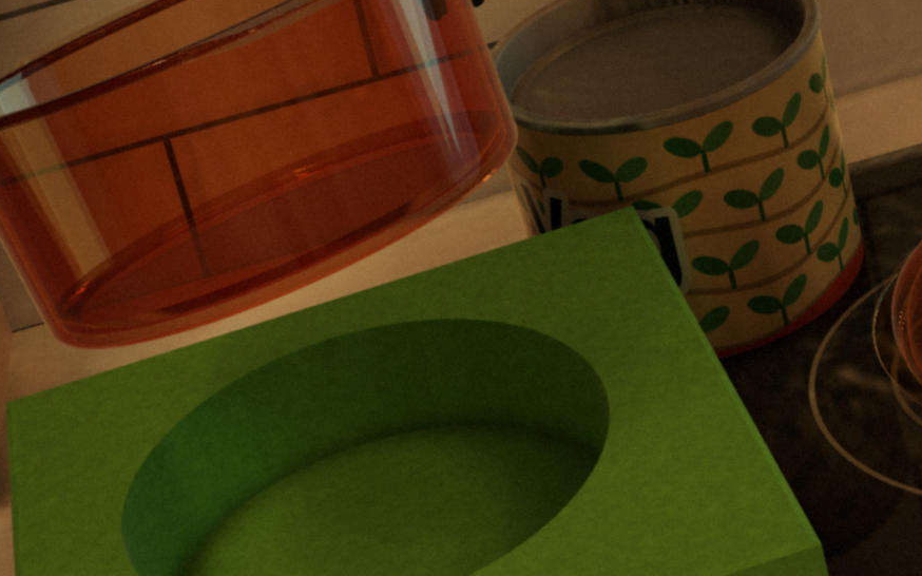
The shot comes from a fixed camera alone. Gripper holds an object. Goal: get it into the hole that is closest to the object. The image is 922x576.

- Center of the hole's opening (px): x=362, y=459
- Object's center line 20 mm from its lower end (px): x=237, y=123

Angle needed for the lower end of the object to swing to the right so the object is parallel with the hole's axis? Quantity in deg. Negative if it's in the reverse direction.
-6

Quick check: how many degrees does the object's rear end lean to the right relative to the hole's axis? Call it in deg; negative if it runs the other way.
-6
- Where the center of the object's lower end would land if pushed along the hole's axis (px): x=360, y=459

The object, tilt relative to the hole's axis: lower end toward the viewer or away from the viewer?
Toward

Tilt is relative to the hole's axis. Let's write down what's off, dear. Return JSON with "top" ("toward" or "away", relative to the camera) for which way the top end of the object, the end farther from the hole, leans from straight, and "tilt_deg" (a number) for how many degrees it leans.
{"top": "away", "tilt_deg": 16}
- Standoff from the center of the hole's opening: 43 mm
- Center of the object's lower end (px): x=288, y=239
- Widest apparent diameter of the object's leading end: 502 px
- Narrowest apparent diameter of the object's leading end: 97 px
